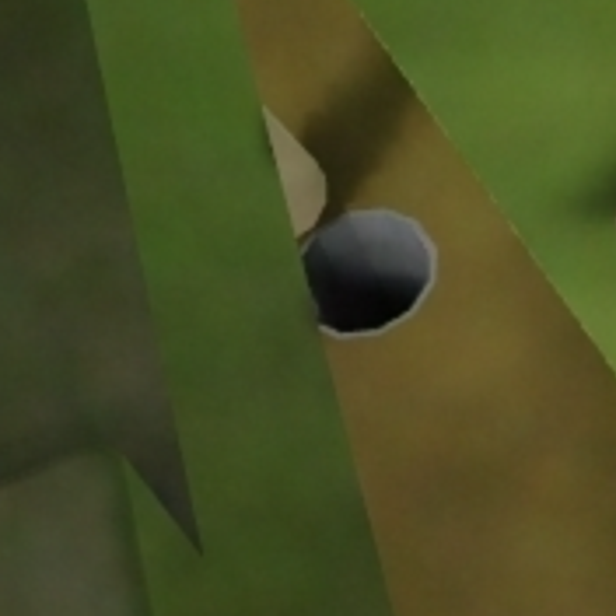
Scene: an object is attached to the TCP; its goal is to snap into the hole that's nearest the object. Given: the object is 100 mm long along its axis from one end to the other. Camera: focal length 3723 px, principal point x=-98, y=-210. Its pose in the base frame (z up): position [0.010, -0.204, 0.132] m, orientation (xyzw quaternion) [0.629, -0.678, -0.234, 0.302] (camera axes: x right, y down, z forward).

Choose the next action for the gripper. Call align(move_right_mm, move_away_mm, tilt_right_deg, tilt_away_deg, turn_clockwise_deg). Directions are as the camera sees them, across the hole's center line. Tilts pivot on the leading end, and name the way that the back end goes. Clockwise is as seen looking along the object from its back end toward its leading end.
align(1.5, -4.5, 9, 9, 0)
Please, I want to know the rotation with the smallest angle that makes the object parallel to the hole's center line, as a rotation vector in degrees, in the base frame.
[-3, 9, -7]
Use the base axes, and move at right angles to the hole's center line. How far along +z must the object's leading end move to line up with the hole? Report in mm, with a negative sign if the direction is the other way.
4.2
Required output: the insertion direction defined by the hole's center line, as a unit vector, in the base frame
[-0.94, -0.33, 0.00]
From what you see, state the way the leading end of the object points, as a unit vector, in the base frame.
[-0.88, -0.44, -0.17]
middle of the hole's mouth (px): x=362, y=272
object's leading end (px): x=284, y=201
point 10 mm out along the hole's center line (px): x=291, y=130
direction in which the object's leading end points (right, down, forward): [0.44, 0.46, 0.77]
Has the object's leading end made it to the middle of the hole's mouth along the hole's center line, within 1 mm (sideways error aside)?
yes
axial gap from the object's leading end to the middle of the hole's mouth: 0.7 mm
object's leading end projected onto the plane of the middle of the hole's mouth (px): x=288, y=210
